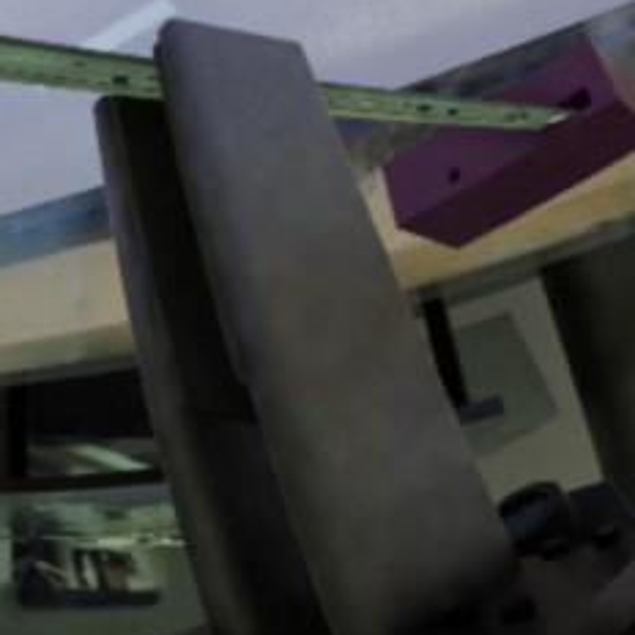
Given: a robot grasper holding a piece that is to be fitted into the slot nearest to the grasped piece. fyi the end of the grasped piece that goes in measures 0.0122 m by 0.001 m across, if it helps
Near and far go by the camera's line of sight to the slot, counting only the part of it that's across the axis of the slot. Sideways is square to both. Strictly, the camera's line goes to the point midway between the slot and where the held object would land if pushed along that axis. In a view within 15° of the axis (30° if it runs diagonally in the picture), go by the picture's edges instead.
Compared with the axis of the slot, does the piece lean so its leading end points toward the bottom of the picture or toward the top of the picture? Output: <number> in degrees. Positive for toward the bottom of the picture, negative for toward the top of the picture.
-14
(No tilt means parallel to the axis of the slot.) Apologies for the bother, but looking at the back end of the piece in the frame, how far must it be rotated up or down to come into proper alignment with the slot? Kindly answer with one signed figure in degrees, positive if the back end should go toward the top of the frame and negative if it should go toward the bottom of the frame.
+14°
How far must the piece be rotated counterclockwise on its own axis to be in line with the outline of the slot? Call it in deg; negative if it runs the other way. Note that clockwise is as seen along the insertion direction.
+11
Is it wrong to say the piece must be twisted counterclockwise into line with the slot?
No
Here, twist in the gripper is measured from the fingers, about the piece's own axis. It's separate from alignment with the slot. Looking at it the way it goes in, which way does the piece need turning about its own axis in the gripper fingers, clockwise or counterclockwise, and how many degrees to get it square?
10° counterclockwise
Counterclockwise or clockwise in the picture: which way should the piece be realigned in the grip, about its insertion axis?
counterclockwise
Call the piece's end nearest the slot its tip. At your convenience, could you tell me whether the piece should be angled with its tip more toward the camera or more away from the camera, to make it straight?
Toward
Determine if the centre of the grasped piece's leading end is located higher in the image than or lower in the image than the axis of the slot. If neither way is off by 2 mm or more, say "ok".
lower
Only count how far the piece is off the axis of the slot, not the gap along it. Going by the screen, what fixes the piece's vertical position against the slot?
Bring it higher
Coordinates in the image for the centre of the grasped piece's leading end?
[557, 119]
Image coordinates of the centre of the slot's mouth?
[564, 110]
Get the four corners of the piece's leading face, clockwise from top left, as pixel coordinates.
[538, 125], [574, 109], [576, 113], [539, 129]
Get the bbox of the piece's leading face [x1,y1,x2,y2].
[538, 109, 576, 129]
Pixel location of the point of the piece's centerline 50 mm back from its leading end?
[452, 111]
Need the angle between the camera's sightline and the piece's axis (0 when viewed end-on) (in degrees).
28°
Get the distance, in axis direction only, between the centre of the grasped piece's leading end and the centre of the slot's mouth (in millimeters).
2.5 mm
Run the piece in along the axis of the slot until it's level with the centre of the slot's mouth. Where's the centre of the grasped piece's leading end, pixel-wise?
[560, 122]
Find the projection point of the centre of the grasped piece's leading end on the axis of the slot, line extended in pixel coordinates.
[560, 107]
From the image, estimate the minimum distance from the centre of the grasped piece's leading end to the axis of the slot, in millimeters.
3.7 mm
